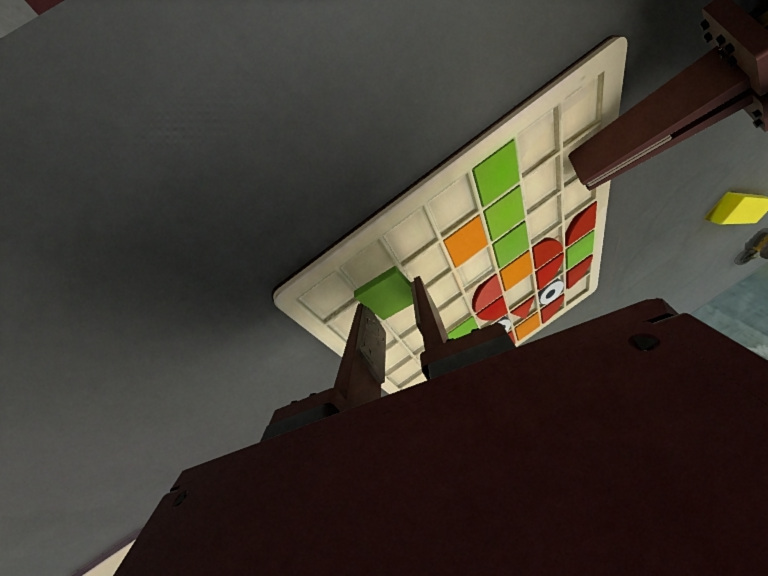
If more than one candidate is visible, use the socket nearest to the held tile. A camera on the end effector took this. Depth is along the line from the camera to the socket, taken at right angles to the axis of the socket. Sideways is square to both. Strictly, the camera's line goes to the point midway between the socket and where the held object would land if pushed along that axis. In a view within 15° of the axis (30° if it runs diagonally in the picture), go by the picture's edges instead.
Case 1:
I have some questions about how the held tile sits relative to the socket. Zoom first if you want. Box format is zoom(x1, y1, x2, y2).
zoom(330, 200, 460, 330)
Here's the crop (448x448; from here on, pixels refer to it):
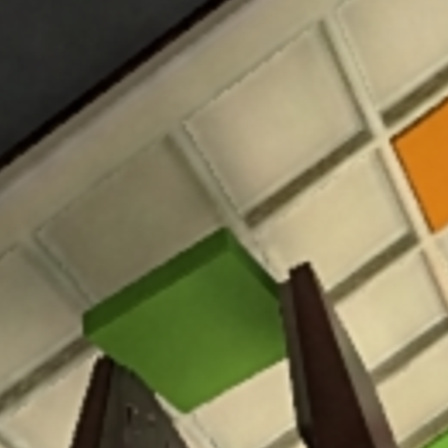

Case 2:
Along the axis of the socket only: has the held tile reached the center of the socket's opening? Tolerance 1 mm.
no

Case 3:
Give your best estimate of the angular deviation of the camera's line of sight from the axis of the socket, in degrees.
39

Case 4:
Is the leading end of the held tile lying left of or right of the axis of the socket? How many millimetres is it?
0.4 mm right

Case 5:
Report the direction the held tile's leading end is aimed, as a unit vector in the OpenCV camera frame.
[-0.14, -0.70, 0.70]

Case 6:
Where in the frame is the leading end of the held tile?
(199, 317)

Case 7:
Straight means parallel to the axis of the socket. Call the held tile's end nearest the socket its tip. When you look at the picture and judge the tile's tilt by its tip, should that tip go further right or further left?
The tip should go further left.

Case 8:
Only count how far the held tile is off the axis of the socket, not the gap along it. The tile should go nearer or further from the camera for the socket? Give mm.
Nearer, 4.3 mm.

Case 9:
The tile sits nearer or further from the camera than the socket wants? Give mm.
Further, 4.3 mm.

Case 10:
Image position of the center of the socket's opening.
(140, 235)

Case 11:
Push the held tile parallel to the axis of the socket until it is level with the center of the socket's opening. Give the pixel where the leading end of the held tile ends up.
(154, 250)

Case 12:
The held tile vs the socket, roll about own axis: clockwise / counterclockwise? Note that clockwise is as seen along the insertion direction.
counterclockwise

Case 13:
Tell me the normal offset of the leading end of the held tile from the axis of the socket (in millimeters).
4.3
